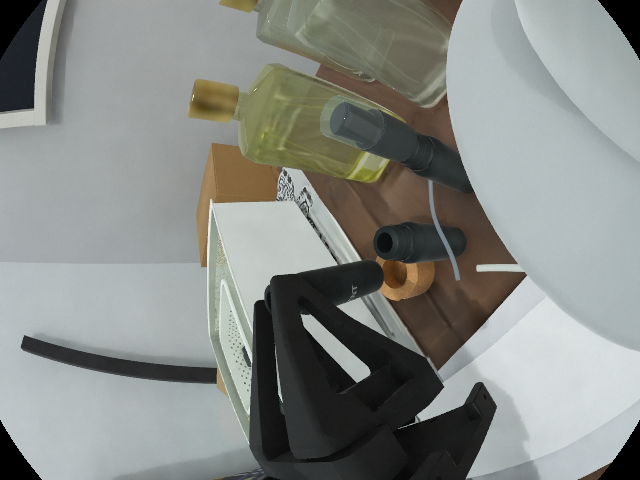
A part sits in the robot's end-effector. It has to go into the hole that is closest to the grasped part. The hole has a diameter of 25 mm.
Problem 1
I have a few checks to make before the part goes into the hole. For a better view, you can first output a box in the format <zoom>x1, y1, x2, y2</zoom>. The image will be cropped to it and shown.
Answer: <zoom>280, 180, 430, 330</zoom>
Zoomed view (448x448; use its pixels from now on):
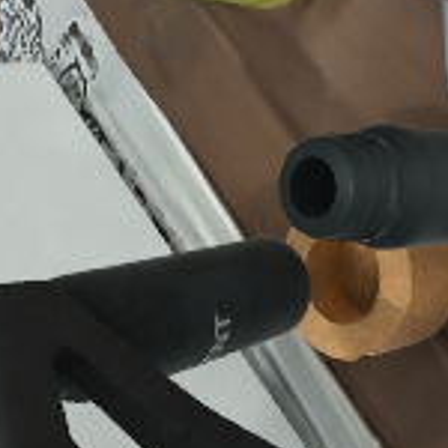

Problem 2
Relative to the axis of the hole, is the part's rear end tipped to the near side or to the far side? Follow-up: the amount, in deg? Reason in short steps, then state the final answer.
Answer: If it were straight, the part would be seen about 44° from end-on
It's seen about 37° from end-on
Its rear end leans 44 - 37 = 7° to the near side, so its leading end points to the far side
=> near side, 7°

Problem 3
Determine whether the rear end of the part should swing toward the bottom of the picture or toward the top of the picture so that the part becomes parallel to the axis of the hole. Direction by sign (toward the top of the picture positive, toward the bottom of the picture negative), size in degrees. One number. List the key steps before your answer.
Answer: Leading end at (273, 284)
50 mm back along its center line: (116, 328)
If it were straight, that would be at (94, 305)
The difference has a component of 24.5 px toward the bottom of the picture
At about 5.19 px/mm, that's 24.5 / 5.19 = 4.7 mm
Its rear end leans asin(4.7 / 50) = 5° that way, so its leading end points toward the top of the picture
=> 5

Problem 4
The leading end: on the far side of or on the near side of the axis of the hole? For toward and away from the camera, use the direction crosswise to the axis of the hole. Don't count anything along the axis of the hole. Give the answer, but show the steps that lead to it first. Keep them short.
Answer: Leading end at (273, 284), hole at (340, 276)
Gap along the axis ≈ 23.4 mm
Pushed straight in, it lands at (335, 276)
Its miss has a component of 5.7 px to the far side
Scale that way ≈ 3.0 px/mm
Offset = 5.7 / 3.0 = 1.9 mm
=> far side
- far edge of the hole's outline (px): (304, 281)
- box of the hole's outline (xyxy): [304, 227, 380, 325]
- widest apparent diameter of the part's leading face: 98 px
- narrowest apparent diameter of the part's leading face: 78 px
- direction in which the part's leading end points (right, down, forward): [0.74, -0.06, 0.67]
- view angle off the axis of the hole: 39°
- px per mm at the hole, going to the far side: 3.0
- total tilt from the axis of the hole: 9°
